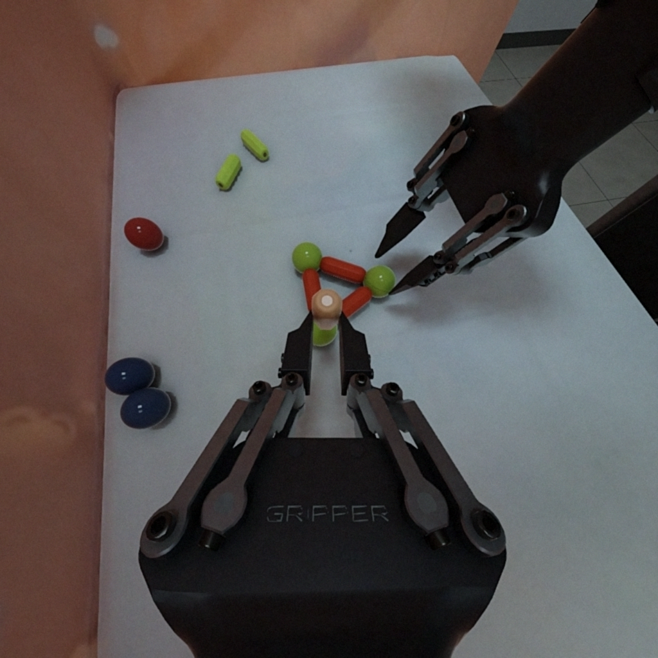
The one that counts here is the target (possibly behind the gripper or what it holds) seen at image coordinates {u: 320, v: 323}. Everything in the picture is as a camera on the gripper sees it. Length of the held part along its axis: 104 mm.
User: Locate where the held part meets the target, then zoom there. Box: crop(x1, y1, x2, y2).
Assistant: crop(280, 290, 380, 390)
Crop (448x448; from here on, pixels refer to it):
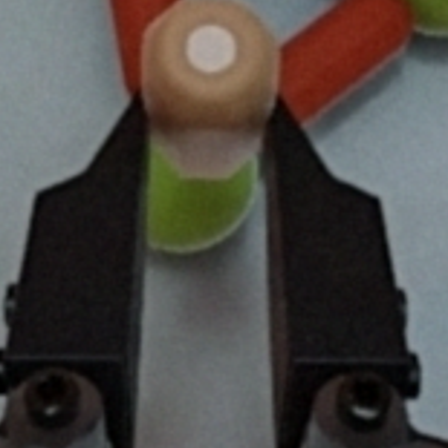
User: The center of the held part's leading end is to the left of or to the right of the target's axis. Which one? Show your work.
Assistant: Leading end at (206, 161), target at (179, 148)
Gap along the axis ≈ 7.8 mm
Pushed straight on, it lands at (205, 173)
Its miss has a component of 26.3 px to the right
Scale that way ≈ 4.85 px/mm
Offset = 26.3 / 4.85 = 5.4 mm
Answer: Right
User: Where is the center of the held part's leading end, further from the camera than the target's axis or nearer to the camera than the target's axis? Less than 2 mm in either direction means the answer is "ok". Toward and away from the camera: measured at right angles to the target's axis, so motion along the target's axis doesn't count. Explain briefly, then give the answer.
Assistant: Leading end at (206, 161), target at (179, 148)
Gap along the axis ≈ 7.8 mm
Pushed straight on, it lands at (205, 173)
Its miss has a component of 24.8 px nearer to the camera
Scale that way ≈ 4.56 px/mm
Offset = 24.8 / 4.56 = 5.4 mm
Answer: Nearer
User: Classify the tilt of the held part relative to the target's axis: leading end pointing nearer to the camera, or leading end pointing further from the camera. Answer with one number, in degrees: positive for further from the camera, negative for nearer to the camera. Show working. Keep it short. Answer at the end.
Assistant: Leading end at (206, 161)
50 mm back along its center line: (208, 101)
If it were straight, that would be at (212, 55)
The difference has a component of 45.0 px nearer to the camera
At about 6.09 px/mm, that's 45.0 / 6.09 = 7.4 mm
Its back end leans asin(7.4 / 50) = 9° that way, so its leading end points further from the camera
Answer: 9
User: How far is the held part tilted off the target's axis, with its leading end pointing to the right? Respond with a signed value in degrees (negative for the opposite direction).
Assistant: 1
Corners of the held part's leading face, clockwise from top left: (132, 158), (208, 90), (279, 164), (203, 234)
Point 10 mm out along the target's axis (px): (179, 131)
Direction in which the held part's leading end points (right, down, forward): [-0.02, 0.17, 0.99]
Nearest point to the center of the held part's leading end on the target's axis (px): (179, 135)
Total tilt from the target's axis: 9 degrees
